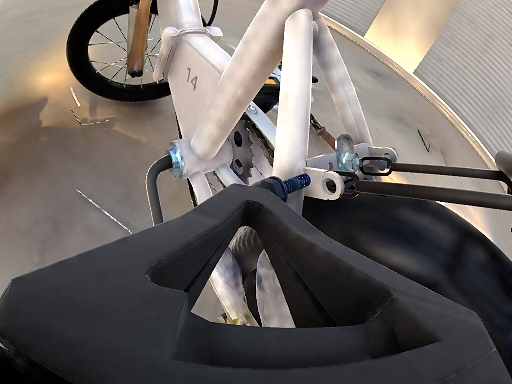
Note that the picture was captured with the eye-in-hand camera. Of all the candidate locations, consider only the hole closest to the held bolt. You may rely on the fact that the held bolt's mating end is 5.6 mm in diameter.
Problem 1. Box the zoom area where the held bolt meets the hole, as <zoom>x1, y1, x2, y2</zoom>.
<zoom>260, 140, 370, 250</zoom>
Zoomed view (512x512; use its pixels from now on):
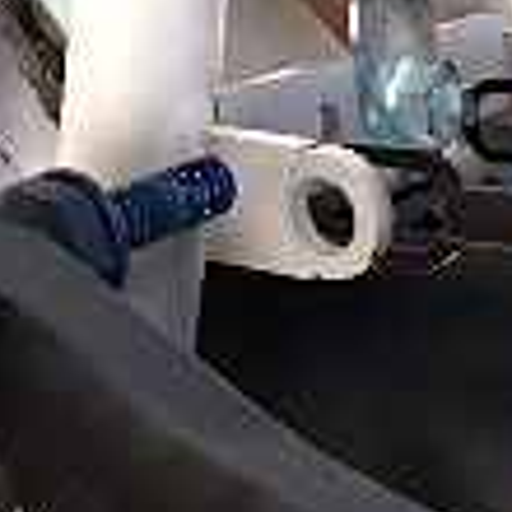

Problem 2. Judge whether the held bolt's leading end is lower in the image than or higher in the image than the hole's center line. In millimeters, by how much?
Higher, 6.6 mm

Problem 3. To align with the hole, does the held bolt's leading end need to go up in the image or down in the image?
Down

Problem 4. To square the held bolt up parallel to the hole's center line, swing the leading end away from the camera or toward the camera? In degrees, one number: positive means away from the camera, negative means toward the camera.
1.1

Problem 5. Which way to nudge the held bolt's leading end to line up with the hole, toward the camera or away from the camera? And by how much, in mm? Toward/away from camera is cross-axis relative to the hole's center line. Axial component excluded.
Toward, 6.2 mm

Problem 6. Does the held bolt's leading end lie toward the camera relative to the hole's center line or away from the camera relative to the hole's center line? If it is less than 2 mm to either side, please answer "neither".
Away

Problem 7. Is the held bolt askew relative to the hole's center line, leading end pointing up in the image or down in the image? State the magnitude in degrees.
Up, 0.2 degrees
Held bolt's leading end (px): (212, 185)
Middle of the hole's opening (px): (322, 216)
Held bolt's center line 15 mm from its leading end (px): (95, 230)
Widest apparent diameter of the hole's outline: 79 px
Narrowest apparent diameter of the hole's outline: 61 px
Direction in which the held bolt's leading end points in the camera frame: [0.77, -0.28, 0.57]
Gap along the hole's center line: 5.3 mm
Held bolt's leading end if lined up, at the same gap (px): (288, 232)
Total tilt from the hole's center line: 1.1 degrees
